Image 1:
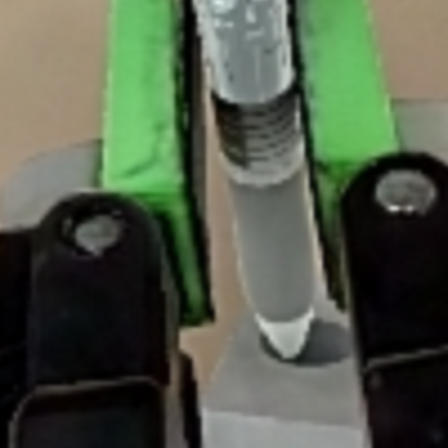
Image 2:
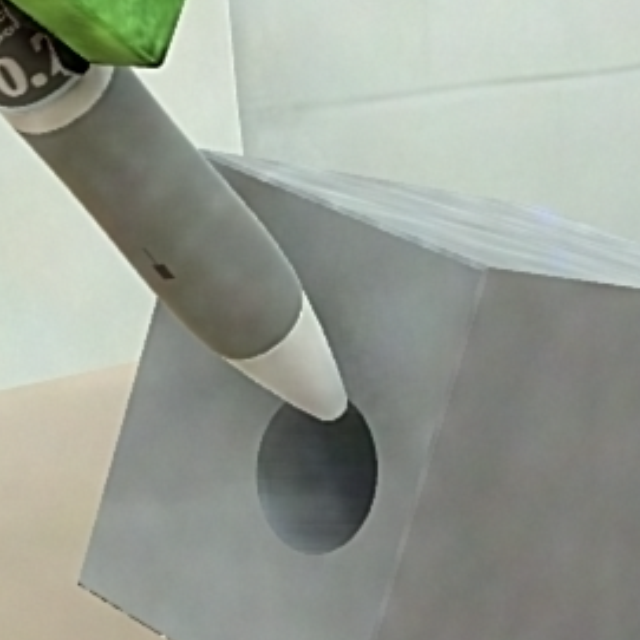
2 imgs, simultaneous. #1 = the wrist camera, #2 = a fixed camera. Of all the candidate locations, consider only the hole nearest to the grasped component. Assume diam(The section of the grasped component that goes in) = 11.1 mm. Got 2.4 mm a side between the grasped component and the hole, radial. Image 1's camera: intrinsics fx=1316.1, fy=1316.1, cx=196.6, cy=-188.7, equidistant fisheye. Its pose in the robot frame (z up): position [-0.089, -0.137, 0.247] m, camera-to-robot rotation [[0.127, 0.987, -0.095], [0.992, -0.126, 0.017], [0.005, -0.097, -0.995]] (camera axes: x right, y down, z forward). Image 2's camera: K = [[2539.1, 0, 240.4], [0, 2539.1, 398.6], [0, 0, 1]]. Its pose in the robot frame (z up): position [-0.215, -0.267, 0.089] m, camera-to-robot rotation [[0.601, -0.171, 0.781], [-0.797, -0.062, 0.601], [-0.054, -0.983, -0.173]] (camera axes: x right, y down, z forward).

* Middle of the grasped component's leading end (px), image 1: [289, 349]
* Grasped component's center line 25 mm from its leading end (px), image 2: [207, 258]
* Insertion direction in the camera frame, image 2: [0.70, 0.05, 0.71]
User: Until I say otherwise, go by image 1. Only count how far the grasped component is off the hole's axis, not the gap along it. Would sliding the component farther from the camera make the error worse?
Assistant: No
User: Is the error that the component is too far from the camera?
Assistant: No
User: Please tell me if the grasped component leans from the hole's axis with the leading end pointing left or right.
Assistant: Right
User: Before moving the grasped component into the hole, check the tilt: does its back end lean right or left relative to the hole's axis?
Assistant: Left
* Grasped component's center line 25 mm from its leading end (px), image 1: [277, 262]
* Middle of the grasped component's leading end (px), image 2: [332, 406]
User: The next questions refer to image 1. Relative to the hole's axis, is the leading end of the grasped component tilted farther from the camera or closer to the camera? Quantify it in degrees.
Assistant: 30° farther
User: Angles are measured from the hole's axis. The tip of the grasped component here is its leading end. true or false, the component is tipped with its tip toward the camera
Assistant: false
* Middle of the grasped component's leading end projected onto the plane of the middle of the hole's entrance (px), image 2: [349, 407]
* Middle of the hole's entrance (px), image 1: [308, 341]
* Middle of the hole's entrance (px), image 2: [315, 471]
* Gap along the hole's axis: 0.0024 m
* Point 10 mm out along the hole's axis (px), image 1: [311, 288]
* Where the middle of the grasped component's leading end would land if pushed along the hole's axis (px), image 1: [289, 362]
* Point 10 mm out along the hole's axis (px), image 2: [242, 468]
